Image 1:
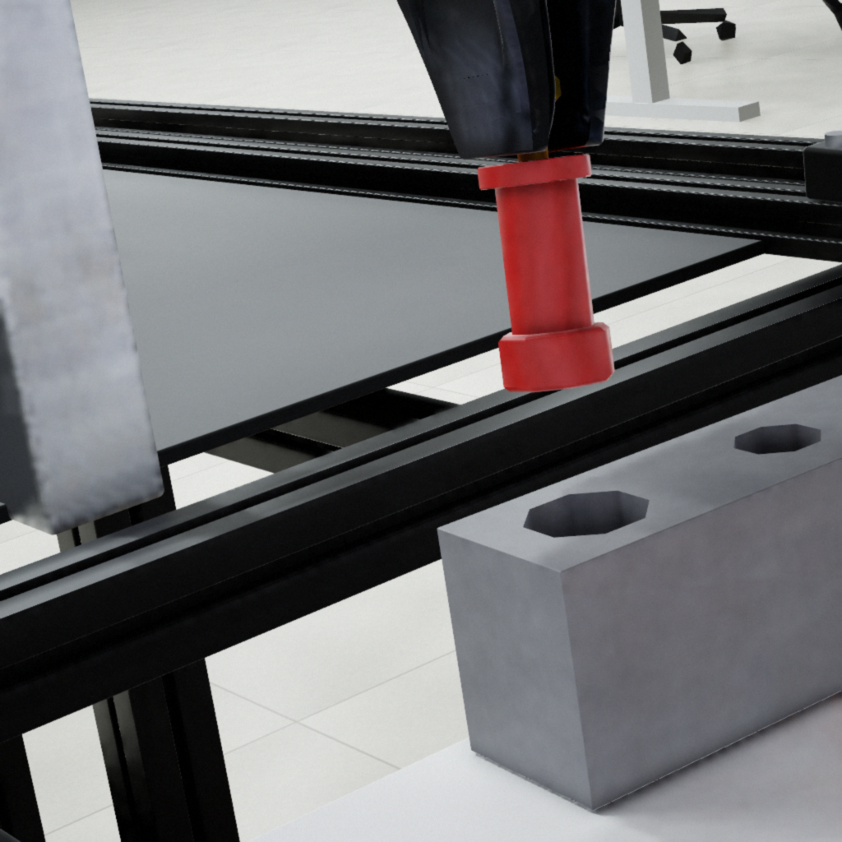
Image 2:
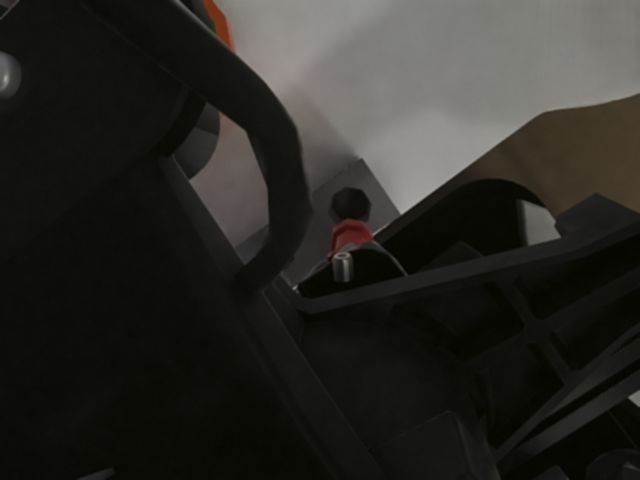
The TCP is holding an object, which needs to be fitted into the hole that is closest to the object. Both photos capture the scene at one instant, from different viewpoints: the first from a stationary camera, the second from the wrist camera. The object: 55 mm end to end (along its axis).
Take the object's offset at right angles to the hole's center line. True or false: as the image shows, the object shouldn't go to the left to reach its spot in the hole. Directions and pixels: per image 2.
False
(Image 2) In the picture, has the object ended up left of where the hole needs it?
No
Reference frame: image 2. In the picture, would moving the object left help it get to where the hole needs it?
Yes
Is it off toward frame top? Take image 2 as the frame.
No
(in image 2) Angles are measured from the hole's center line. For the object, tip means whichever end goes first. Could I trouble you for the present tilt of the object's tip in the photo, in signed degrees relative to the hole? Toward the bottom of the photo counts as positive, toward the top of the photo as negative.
-10.7°
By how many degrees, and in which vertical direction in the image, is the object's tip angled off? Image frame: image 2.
10.7° up
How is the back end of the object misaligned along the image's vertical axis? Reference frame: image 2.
Tilted down
